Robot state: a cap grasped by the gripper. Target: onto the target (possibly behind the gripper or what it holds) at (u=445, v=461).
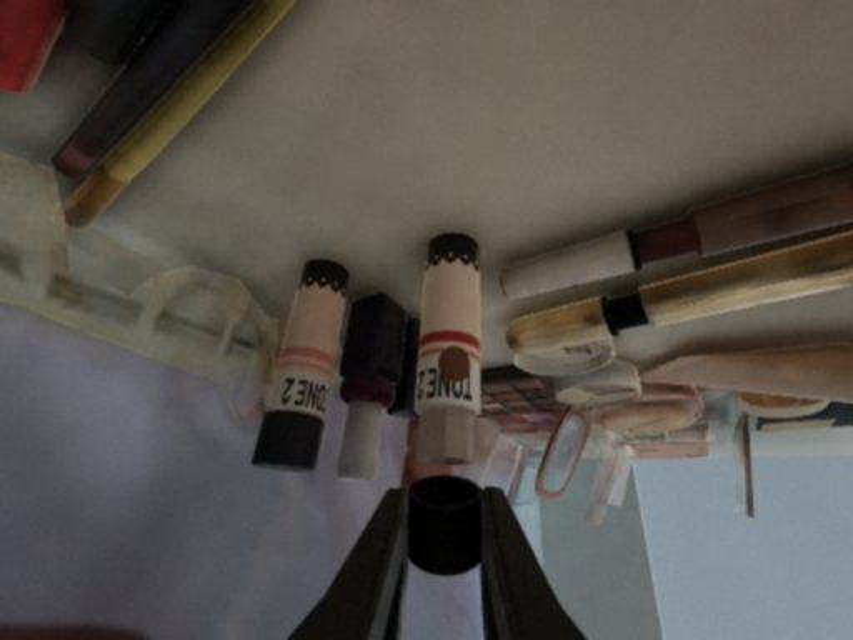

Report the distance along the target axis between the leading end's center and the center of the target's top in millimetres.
7.2 mm

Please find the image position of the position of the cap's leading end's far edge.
(444,474)

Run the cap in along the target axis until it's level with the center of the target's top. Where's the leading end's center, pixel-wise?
(445,459)

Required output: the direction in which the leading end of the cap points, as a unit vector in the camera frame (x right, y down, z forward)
[0.00, -1.00, 0.00]

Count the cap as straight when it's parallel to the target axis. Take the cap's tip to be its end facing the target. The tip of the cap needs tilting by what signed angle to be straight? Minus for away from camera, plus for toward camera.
-28°

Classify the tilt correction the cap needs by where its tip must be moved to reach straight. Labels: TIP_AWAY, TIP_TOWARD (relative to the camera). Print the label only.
TIP_AWAY

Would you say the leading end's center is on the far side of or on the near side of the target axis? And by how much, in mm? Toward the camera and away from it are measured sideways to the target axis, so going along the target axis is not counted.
Unclear from this view: probably between 14.0 mm to the near side and 0.0 mm. A closer look or another angle would help.

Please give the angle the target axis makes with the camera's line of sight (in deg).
82

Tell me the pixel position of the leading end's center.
(444,489)

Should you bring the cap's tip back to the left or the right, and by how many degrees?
The right, 2°

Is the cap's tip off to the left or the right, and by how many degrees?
The left, 2°

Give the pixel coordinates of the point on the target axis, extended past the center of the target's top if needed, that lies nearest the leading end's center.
(444,490)

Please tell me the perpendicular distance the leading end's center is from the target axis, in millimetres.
2.3
